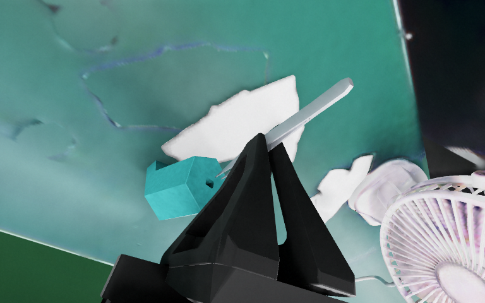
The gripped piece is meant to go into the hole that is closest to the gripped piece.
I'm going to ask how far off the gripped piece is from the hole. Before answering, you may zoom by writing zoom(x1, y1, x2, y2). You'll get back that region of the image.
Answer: zoom(180, 130, 280, 230)
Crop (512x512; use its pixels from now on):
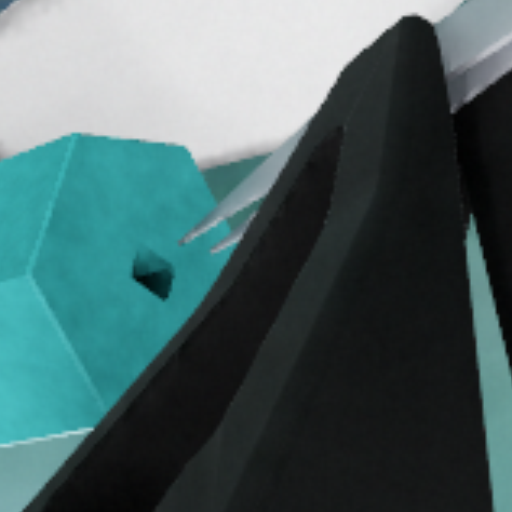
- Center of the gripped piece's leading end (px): [195, 247]
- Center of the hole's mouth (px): [153, 272]
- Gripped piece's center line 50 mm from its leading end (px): [386, 109]
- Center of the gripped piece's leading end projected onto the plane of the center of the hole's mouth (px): [181, 251]
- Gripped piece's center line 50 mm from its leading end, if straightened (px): [491, 163]

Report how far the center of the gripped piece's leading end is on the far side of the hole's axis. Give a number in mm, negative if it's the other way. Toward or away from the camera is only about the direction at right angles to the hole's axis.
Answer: 7.0

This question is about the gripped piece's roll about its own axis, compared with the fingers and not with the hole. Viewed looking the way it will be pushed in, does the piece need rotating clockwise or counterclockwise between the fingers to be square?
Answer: clockwise

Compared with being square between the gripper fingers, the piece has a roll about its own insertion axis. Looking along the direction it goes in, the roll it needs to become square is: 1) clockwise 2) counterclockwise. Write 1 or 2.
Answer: 1

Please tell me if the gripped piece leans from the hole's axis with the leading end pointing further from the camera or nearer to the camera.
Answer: Further

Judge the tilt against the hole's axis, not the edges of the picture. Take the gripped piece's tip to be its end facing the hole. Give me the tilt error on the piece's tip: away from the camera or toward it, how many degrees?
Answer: Away from the camera, 19°

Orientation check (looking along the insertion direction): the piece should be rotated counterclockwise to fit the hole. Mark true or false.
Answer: False

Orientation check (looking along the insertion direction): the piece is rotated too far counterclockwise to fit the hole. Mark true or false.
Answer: True
